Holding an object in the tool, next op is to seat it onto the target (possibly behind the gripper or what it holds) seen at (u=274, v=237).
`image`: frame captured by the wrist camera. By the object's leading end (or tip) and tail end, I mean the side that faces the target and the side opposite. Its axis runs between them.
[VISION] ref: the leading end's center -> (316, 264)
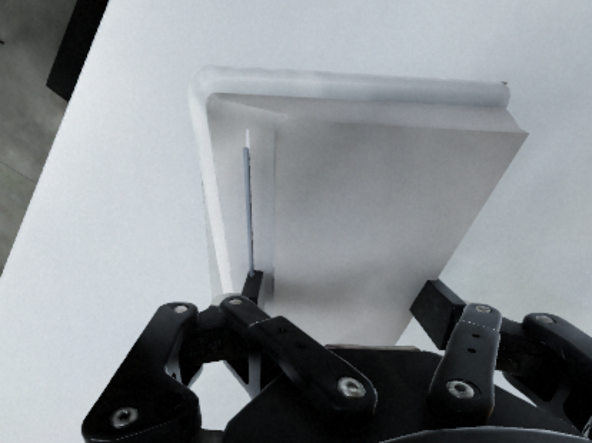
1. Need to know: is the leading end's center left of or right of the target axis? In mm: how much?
21.5 mm right

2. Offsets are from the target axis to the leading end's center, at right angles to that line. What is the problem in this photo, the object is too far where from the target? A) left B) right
B

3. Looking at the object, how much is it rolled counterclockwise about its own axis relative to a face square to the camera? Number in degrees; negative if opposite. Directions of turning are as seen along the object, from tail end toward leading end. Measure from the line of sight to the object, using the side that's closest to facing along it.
-10

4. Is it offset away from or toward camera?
Toward

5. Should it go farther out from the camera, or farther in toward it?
Farther out from the camera, 1.8 mm.

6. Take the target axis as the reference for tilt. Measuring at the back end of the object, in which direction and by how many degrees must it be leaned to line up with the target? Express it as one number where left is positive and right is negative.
-5°

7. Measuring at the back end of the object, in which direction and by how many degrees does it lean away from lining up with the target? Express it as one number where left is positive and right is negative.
+5°

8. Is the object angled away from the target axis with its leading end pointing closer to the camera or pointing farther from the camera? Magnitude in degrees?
23° closer

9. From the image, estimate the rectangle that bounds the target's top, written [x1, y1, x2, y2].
[192, 82, 360, 341]

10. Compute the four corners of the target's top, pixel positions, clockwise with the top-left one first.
(192, 82), (360, 87), (329, 341), (215, 341)

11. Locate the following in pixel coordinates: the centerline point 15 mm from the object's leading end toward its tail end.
(318, 287)

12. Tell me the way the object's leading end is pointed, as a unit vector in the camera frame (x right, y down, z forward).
[0.00, -0.80, 0.60]

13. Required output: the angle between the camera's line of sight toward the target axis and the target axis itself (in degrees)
20

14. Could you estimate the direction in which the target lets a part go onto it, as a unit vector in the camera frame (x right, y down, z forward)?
[-0.03, -0.49, 0.87]

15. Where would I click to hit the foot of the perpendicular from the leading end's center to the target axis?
(276, 274)

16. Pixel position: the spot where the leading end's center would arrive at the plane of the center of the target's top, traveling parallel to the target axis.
(305, 229)
